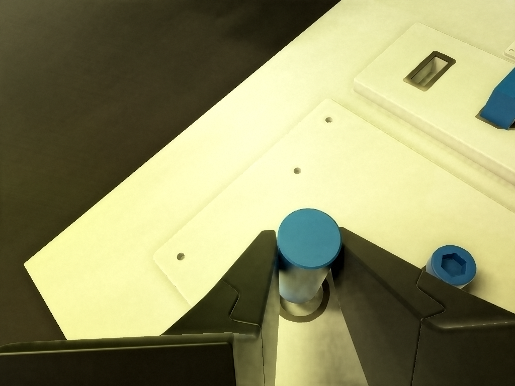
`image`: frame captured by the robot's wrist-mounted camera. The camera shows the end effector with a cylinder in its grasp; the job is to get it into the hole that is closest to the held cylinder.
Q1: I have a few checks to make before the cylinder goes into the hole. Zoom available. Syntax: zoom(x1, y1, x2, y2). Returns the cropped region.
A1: zoom(210, 200, 350, 340)
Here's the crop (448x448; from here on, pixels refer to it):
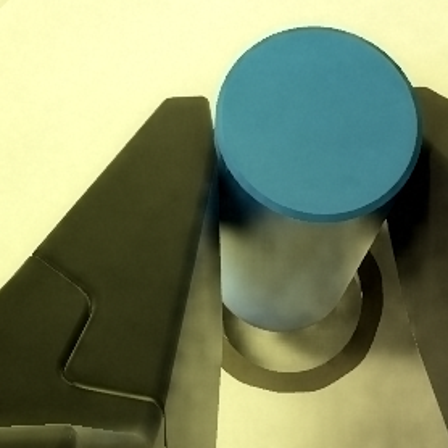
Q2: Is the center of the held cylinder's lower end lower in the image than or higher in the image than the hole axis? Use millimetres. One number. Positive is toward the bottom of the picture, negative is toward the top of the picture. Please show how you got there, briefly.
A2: Bottom at (278, 261), hole at (286, 295)
Gap along the axis ≈ 3.1 mm
Pushed straight in, it lands at (280, 267)
Its miss has a component of 28.0 px toward the top of the picture
Scale that way ≈ 8.65 px/mm
Offset = 28.0 / 8.65 = 3.2 mm
So: -3.2
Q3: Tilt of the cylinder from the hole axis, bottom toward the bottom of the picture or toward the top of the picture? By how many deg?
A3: 1° up
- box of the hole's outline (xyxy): [214, 223, 361, 371]
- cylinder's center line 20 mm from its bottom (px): (291, 215)
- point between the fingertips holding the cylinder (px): (276, 145)
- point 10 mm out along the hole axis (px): (279, 274)
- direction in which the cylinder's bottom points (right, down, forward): [0.03, 0.44, 0.90]
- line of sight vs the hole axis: 13°
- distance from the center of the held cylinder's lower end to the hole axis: 3.3 mm
